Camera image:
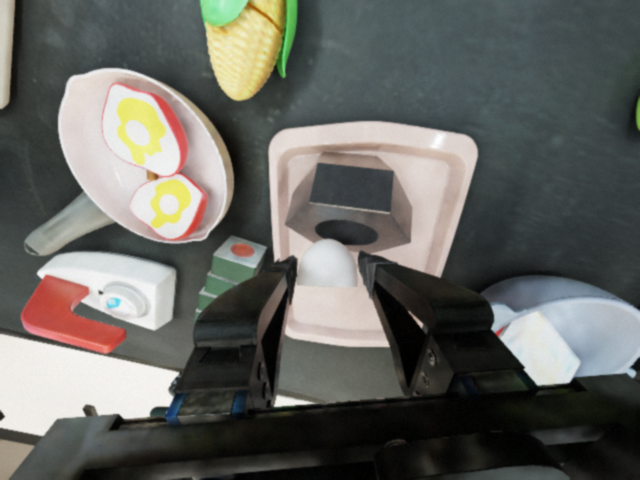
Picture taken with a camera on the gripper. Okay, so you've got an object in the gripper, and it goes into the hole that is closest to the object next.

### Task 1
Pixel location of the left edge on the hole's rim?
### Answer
(313, 229)

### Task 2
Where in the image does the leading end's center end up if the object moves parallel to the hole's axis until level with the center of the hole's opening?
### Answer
(329, 233)

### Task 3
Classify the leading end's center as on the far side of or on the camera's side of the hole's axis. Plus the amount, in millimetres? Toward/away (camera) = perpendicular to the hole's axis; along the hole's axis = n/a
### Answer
Far side, 3.4 mm

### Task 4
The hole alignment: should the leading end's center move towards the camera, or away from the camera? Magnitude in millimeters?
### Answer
Towards, 3.4 mm

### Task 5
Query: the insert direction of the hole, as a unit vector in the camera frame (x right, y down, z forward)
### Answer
[0.18, -0.93, 0.33]

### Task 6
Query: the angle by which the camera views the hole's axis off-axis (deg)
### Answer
68°

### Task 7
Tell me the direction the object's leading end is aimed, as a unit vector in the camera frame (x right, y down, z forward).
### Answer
[0.03, -0.98, 0.18]

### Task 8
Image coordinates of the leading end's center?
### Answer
(328, 239)

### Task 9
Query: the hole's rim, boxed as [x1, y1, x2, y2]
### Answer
[314, 219, 378, 245]

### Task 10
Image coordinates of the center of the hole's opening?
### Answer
(345, 234)

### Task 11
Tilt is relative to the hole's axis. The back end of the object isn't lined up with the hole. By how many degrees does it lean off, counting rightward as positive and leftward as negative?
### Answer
+8°

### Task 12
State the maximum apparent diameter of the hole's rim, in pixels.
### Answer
64 px

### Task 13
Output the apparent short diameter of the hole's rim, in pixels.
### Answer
24 px

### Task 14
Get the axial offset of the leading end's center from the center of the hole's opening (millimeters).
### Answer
4.1 mm

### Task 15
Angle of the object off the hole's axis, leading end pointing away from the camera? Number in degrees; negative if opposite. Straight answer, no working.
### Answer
-9
